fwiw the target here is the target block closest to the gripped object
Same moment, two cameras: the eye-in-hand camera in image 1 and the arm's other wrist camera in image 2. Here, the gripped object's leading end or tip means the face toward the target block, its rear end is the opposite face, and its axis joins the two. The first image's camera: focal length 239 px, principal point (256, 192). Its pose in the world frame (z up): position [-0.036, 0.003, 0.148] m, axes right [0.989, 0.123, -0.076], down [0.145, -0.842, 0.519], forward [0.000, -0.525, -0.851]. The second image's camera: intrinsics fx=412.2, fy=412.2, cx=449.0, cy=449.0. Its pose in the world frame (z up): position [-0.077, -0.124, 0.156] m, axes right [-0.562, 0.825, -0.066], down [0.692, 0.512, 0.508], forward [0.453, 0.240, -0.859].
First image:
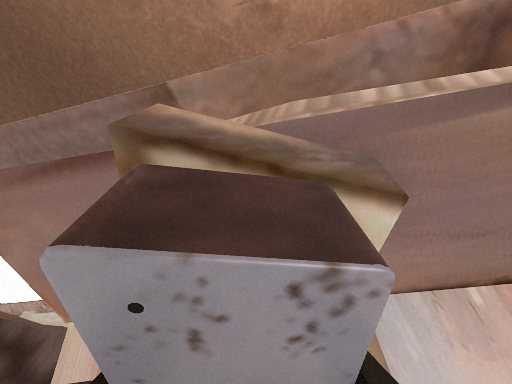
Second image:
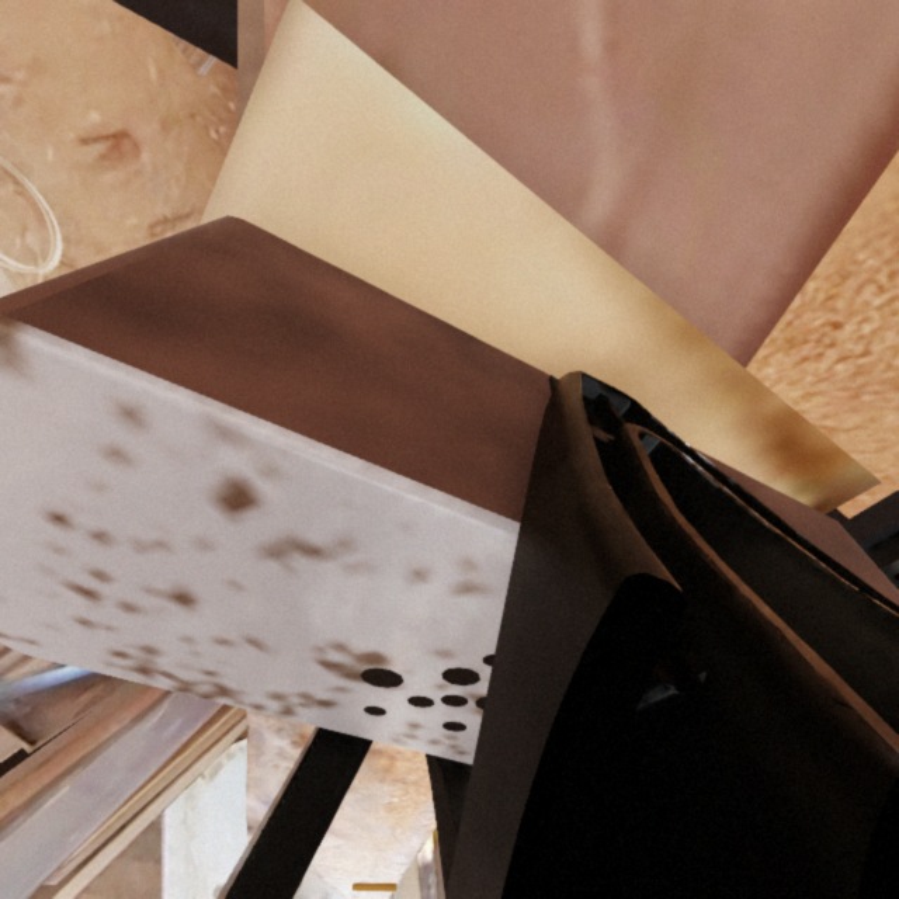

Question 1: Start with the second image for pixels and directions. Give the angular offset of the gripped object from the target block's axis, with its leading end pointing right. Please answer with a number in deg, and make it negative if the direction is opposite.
1
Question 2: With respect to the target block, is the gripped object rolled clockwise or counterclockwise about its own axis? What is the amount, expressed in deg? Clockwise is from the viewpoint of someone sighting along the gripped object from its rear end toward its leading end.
Counterclockwise, 7°
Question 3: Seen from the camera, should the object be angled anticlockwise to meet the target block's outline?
No
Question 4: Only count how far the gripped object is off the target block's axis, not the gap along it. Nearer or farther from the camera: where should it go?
nearer
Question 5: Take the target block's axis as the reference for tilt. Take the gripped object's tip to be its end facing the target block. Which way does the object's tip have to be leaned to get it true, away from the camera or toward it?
Away
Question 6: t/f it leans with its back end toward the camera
false
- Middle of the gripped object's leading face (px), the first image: (240, 306)
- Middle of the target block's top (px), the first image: (243, 292)
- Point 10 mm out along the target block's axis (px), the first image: (240, 313)
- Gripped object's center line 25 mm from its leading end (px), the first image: (239, 375)
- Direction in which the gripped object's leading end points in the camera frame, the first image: [-0.05, -0.47, 0.88]
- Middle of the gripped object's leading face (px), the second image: (491, 503)
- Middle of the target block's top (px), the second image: (473, 468)
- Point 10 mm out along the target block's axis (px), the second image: (472, 494)
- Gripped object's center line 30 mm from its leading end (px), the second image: (492, 649)
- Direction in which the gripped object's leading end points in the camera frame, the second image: [0.07, -0.62, 0.78]
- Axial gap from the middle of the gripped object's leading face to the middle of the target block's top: 10.0 mm
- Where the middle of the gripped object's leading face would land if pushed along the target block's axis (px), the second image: (490, 476)
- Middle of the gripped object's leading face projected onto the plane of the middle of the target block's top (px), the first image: (243, 286)
